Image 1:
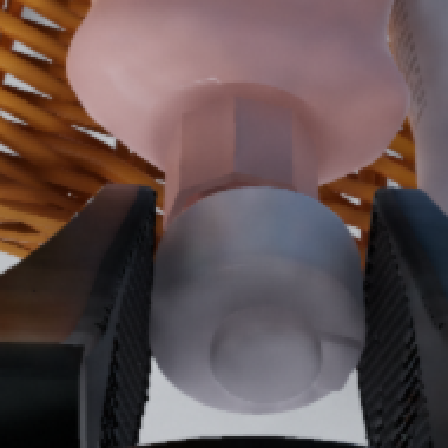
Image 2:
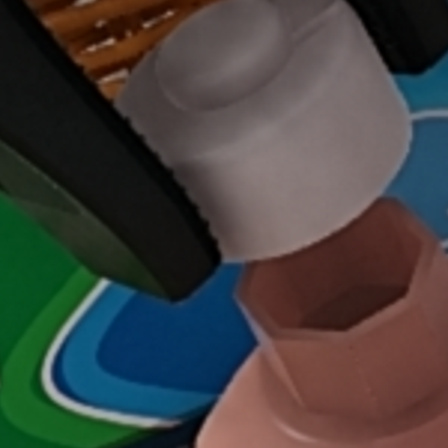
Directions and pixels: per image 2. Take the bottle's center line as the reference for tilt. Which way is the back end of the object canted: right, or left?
It's canted left.

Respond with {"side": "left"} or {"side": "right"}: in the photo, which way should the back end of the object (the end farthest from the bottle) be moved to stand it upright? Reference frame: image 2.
{"side": "right"}

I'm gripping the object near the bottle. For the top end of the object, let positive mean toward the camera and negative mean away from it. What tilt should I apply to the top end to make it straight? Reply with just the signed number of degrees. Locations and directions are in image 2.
8

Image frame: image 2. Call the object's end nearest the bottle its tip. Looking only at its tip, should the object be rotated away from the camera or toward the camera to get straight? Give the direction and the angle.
Away from the camera, 8°

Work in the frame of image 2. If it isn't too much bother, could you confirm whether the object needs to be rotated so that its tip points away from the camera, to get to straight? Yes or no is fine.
Yes

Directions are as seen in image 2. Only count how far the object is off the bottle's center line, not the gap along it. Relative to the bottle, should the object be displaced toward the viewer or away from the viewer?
Toward the viewer
